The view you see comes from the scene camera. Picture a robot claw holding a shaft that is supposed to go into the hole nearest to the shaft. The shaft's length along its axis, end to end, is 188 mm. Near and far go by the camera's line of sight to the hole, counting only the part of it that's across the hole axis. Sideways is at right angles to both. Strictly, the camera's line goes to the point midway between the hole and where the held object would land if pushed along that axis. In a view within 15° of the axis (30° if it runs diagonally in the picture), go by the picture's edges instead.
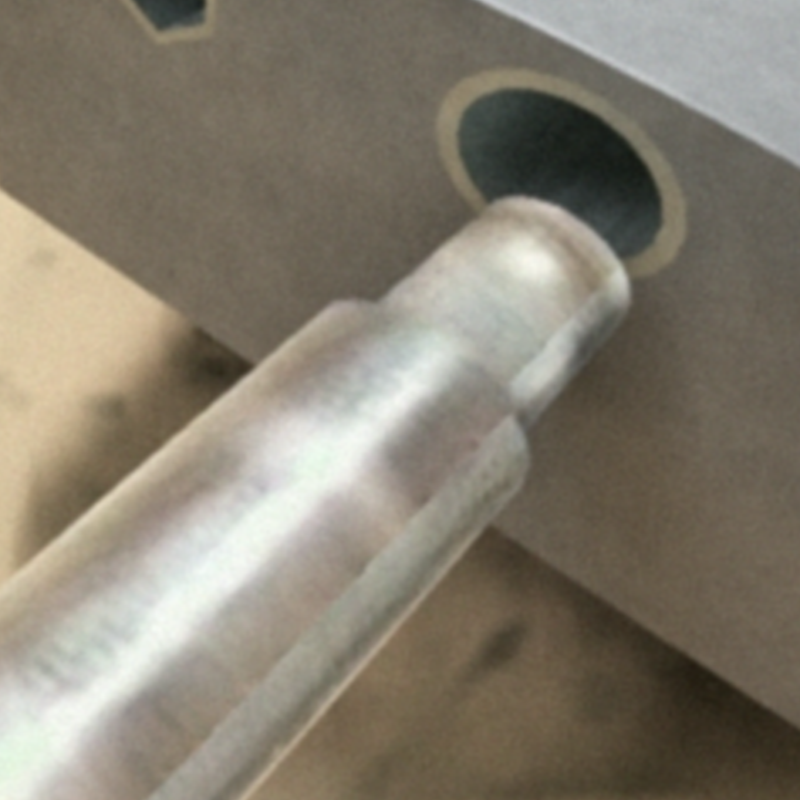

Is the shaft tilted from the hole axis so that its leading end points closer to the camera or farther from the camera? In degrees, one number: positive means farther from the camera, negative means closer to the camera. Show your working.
Leading end at x=555, y=260
30 mm back along its center line: x=271, y=541
If it were straight, that would be at x=275, y=532
The difference has a component of 10.0 px farther from the camera
At about 8.76 px/mm, that's 10.0 / 8.76 = 1.1 mm
Its rear end leans asin(1.1 / 30) = 2° that way, so its leading end points closer to the camera
=> -2

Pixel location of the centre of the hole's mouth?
x=556, y=176

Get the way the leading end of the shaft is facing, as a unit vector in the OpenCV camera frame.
[0.61, -0.55, 0.57]

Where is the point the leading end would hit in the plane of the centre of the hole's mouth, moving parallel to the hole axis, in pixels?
x=593, y=222
